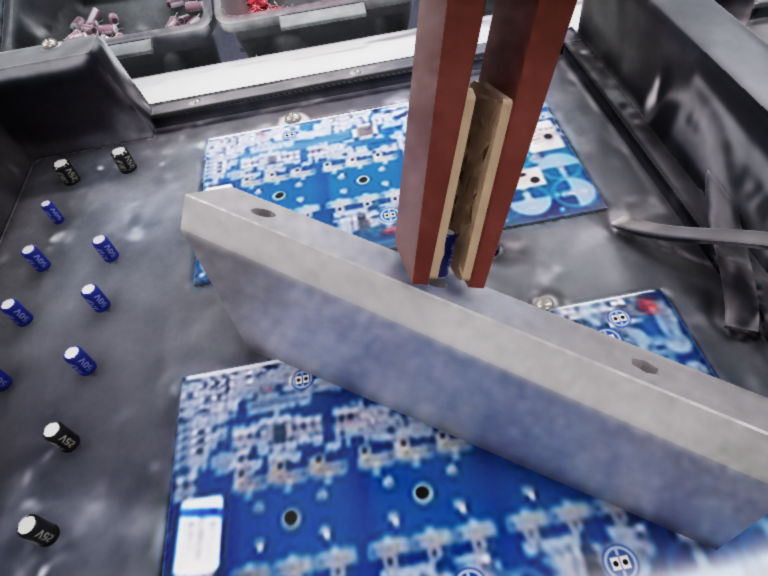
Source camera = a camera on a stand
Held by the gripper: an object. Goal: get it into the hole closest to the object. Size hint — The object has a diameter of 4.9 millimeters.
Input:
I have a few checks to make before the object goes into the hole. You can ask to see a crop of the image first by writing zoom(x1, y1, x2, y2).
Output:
zoom(380, 230, 480, 330)
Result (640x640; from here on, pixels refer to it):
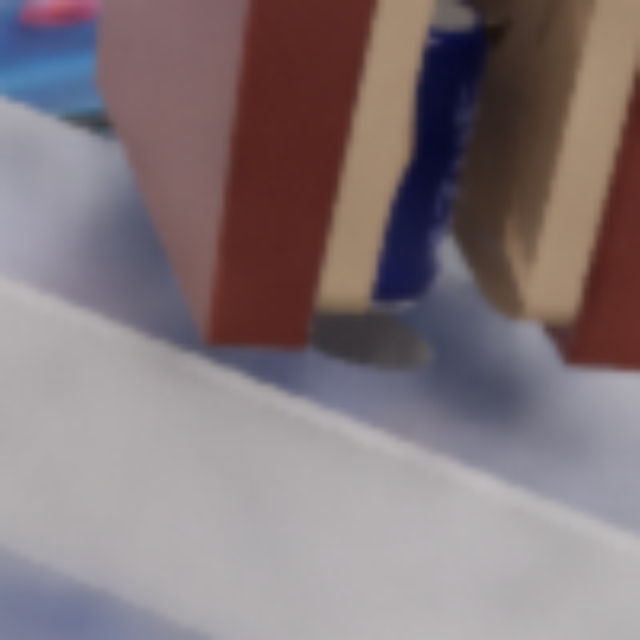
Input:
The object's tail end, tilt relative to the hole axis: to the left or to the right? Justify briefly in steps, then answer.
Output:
Leading end at (367, 284)
10 mm back along its center line: (421, 33)
If it were straight, that would be at (449, 31)
The difference has a component of 26.3 px to the left
At about 28.2 px/mm, that's 26.3 / 28.2 = 0.9 mm
Its tail end leans asin(0.9 / 10) = 5° that way, so its leading end points to the right
Answer: Left
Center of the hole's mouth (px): (347, 329)
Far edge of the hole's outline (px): (356, 301)
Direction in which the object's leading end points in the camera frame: [-0.15, 0.88, 0.46]
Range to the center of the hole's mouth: 13.0 cm
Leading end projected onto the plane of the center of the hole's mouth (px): (352, 329)
